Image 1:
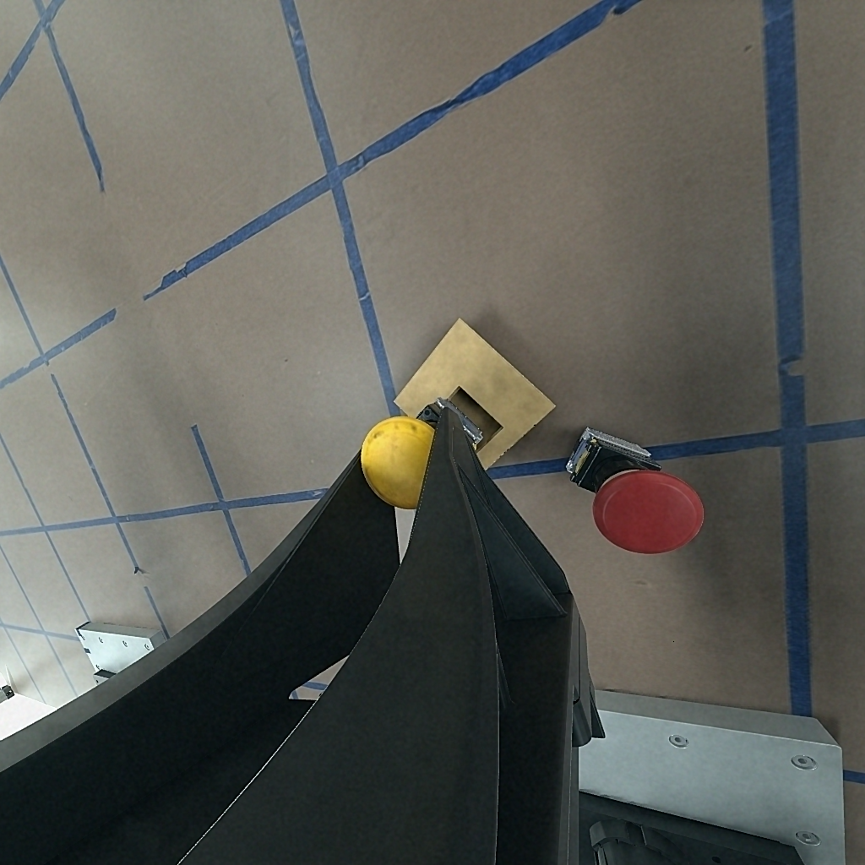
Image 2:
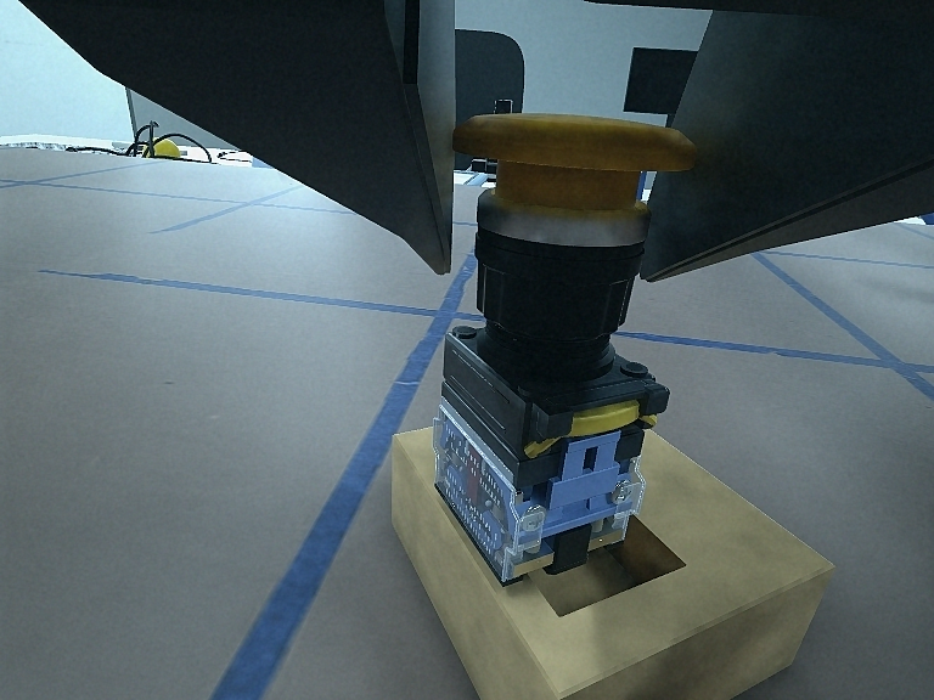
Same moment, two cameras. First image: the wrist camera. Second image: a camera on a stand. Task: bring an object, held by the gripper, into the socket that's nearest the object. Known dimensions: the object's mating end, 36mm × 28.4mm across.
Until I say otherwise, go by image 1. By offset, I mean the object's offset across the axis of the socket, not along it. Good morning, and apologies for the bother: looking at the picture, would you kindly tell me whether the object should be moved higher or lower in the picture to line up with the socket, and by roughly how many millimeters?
Higher, by 4 mm
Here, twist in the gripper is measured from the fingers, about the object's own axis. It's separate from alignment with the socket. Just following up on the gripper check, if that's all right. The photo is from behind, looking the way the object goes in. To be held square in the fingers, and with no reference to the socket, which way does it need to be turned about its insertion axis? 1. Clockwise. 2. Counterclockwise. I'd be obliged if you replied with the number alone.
1
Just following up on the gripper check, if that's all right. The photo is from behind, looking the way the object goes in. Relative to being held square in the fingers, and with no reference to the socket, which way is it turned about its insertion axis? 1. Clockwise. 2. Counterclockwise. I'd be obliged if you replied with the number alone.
2
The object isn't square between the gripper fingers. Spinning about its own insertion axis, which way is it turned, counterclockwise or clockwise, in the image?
counterclockwise
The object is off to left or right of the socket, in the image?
Left
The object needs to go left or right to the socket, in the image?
Right
